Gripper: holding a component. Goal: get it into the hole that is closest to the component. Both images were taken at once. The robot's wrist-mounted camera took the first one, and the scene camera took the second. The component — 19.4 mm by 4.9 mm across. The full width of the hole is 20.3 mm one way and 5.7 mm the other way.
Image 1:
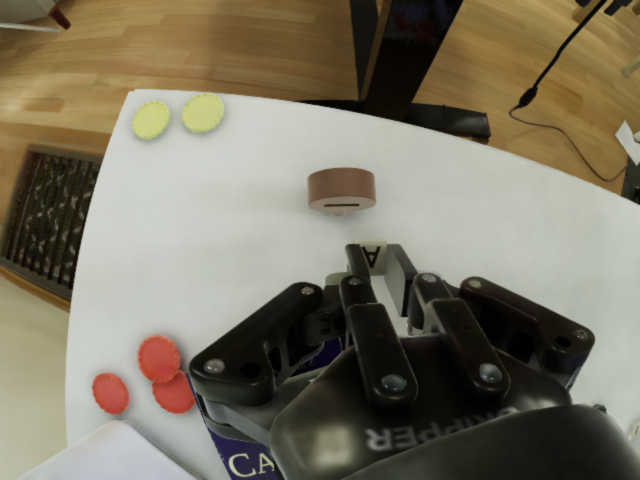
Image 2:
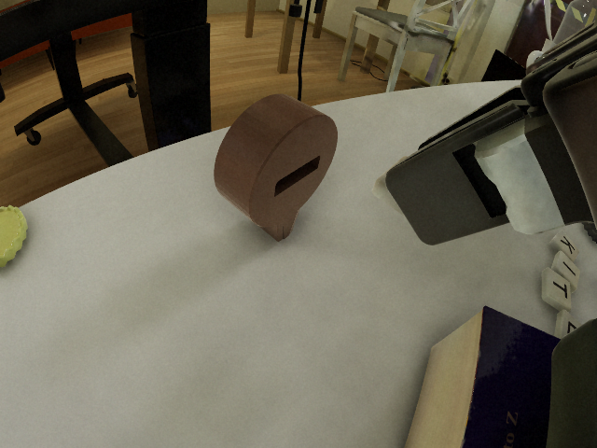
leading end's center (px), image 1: [370, 239]
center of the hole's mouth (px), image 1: [342, 205]
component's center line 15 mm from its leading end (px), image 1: [371, 267]
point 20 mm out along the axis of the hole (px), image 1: [343, 240]
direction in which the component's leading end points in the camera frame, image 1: [-0.02, -0.99, 0.14]
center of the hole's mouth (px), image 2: [298, 174]
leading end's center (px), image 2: [388, 171]
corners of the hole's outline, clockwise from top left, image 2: [275, 182], [321, 154], [317, 168], [274, 197]
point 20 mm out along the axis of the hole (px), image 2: [352, 212]
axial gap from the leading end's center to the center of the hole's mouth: 21 mm
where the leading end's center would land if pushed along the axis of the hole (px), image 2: [331, 135]
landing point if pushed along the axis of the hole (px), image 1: [368, 201]
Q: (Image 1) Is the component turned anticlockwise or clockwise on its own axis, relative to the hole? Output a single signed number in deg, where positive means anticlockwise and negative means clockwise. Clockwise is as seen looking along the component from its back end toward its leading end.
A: +1
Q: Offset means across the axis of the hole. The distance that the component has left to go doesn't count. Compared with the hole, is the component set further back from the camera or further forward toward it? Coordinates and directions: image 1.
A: Further forward
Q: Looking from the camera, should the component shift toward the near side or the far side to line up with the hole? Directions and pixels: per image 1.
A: Far side
